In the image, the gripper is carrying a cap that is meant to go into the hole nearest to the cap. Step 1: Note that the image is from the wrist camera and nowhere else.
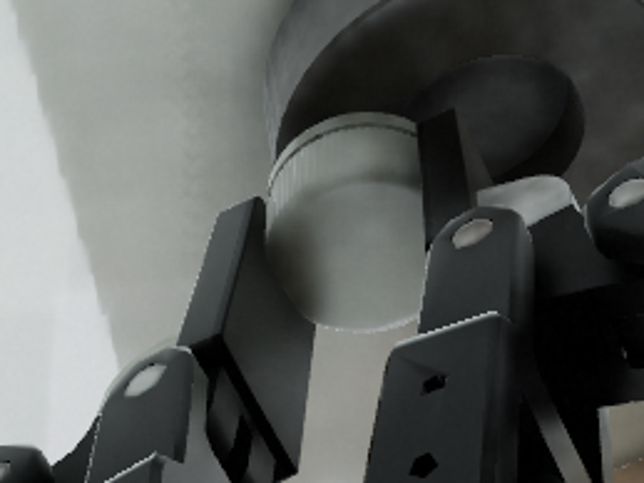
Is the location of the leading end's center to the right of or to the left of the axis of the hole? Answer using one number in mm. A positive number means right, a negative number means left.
-22
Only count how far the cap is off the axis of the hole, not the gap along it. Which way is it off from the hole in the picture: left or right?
Left
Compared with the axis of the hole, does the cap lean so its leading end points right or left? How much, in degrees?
7° right
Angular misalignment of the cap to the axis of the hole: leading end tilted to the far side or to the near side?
far side
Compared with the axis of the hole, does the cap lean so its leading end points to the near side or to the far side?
far side
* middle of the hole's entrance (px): (486, 141)
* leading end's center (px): (364, 193)
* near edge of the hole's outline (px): (463, 62)
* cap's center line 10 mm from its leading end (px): (366, 235)
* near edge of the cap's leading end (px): (337, 115)
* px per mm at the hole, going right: 6.0
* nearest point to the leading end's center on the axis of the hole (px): (496, 164)
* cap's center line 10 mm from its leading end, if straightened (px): (376, 240)
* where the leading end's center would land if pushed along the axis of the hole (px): (357, 169)
